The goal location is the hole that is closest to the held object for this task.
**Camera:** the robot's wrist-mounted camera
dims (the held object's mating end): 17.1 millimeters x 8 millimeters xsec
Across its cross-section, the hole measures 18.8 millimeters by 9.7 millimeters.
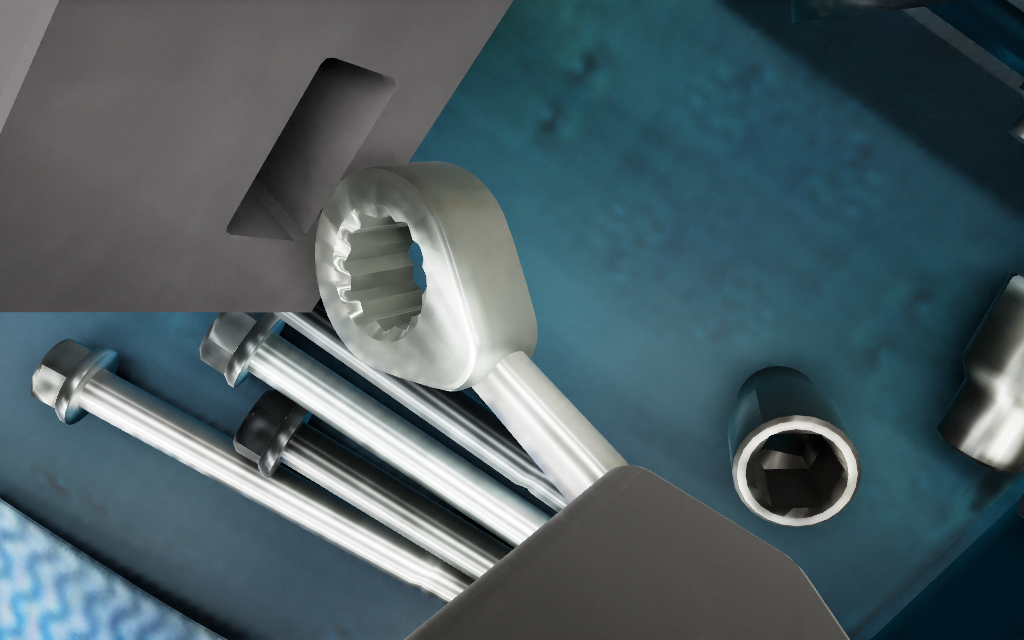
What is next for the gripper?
Turn the held object 13.5° clockwise, as seen from its rear end. Then slide it straight in.
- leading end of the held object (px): (356, 203)
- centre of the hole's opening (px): (312, 156)
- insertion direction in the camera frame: [-0.63, -0.67, 0.39]
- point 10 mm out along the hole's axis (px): (376, 226)
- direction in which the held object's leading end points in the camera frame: [-0.63, -0.67, 0.39]
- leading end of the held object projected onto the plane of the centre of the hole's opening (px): (313, 156)
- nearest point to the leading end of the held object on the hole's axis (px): (355, 203)
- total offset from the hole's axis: 0 mm
